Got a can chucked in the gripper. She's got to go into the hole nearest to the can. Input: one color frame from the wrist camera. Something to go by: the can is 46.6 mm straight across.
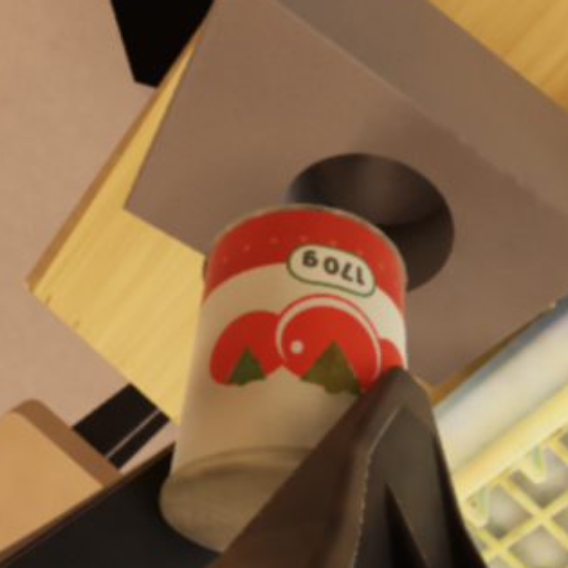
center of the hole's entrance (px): [364, 232]
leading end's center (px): [304, 284]
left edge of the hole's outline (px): [280, 207]
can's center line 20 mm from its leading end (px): [300, 353]
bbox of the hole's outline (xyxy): [279, 153, 454, 297]
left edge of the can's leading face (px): [202, 268]
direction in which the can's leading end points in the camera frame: [0.03, -0.82, 0.57]
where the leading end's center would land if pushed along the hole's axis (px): [332, 195]

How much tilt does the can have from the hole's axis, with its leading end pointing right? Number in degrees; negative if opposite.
-10

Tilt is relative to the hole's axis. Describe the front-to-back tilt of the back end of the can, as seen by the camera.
Leaning away from the camera

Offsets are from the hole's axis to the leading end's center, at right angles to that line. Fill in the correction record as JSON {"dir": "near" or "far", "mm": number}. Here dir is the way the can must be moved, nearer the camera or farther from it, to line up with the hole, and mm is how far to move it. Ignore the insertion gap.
{"dir": "far", "mm": 9}

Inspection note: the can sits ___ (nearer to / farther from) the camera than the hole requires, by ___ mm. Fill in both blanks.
Nearer to, 9 mm

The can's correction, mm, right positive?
11 mm
